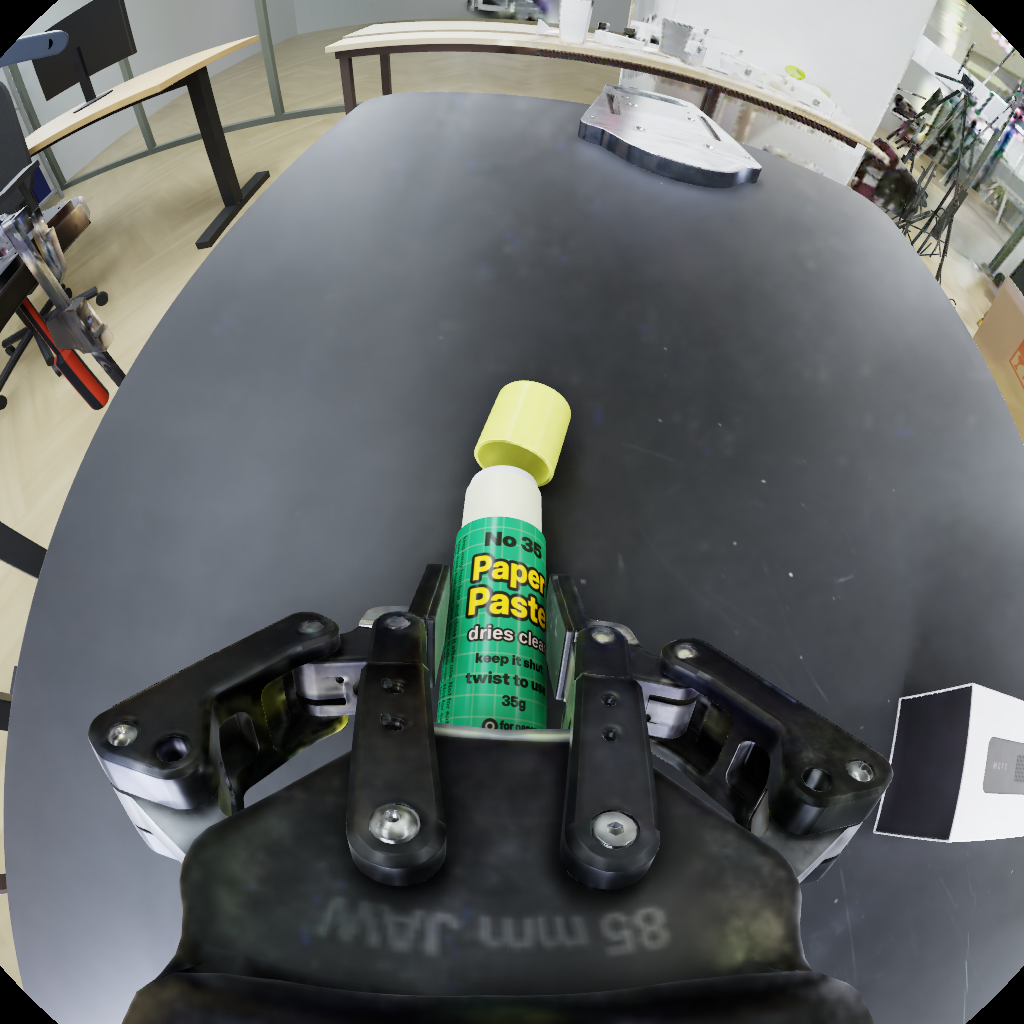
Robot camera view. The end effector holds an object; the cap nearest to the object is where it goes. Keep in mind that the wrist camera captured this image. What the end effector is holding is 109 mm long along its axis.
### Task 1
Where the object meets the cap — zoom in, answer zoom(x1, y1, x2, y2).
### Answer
zoom(290, 340, 660, 710)
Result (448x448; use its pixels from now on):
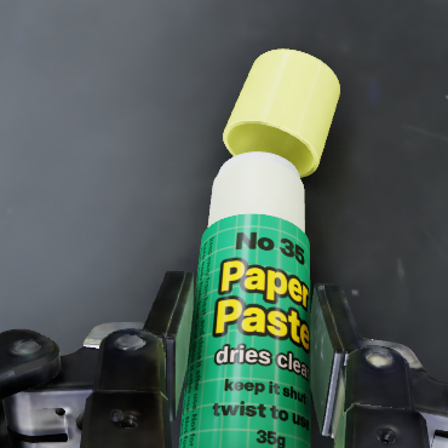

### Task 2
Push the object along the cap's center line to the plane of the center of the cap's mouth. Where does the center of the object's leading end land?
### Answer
(267, 155)

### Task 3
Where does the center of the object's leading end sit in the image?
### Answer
(259, 178)

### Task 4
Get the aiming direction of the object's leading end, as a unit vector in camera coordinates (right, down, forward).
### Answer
[0.03, -0.79, 0.62]

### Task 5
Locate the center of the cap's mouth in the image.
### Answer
(270, 151)

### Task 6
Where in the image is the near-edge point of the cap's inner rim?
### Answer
(278, 128)

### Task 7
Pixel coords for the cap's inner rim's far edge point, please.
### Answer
(262, 171)

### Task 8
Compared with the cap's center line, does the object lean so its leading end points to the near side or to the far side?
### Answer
far side

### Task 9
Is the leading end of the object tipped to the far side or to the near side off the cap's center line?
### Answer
far side

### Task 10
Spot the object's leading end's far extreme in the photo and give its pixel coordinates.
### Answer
(252, 204)

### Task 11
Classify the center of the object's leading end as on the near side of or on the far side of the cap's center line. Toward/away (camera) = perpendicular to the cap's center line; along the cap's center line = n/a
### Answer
far side

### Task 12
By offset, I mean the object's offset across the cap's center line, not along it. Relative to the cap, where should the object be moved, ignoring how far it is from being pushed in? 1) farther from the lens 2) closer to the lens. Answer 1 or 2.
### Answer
2

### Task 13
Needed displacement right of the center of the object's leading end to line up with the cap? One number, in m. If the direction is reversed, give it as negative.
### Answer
0.0002

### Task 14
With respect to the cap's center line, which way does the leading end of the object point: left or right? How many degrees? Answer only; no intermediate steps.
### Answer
left, 13°

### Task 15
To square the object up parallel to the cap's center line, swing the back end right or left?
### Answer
left
